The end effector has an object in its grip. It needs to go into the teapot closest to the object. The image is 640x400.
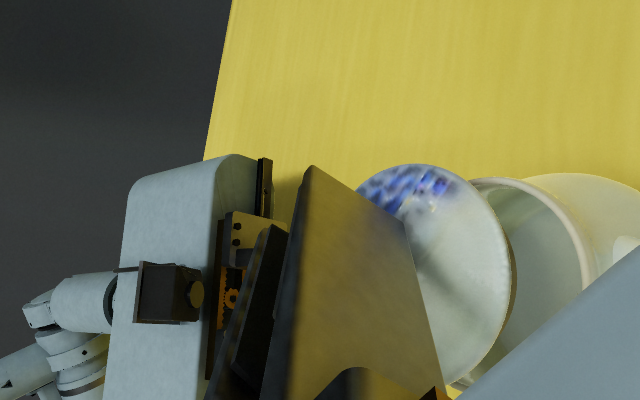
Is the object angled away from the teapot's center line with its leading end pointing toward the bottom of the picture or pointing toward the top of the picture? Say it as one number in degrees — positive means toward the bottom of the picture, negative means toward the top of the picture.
-2
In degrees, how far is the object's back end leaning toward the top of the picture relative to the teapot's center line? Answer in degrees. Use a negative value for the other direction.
-2
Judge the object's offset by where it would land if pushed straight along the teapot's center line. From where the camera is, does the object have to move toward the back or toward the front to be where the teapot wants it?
front
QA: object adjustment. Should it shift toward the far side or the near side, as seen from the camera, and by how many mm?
Near side, 13.2 mm
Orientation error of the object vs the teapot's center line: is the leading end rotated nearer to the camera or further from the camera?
Further
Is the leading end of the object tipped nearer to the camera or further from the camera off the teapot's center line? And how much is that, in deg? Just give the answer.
Further, 5°
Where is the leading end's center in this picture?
(433, 276)
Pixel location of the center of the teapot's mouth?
(476, 282)
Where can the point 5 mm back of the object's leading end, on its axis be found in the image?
(424, 275)
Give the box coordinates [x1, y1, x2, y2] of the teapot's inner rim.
[399, 183, 581, 389]
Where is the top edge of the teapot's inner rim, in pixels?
(488, 182)
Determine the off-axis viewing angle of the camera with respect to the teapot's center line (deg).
33°
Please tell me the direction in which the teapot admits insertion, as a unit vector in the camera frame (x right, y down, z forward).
[0.75, 0.18, 0.63]
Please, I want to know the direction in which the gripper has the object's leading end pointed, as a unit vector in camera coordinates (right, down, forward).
[0.70, 0.15, 0.70]
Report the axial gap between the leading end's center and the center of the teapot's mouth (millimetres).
2.8 mm
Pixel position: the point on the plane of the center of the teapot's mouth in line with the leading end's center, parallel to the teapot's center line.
(439, 276)
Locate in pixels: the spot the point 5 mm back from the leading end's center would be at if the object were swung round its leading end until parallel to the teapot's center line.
(423, 274)
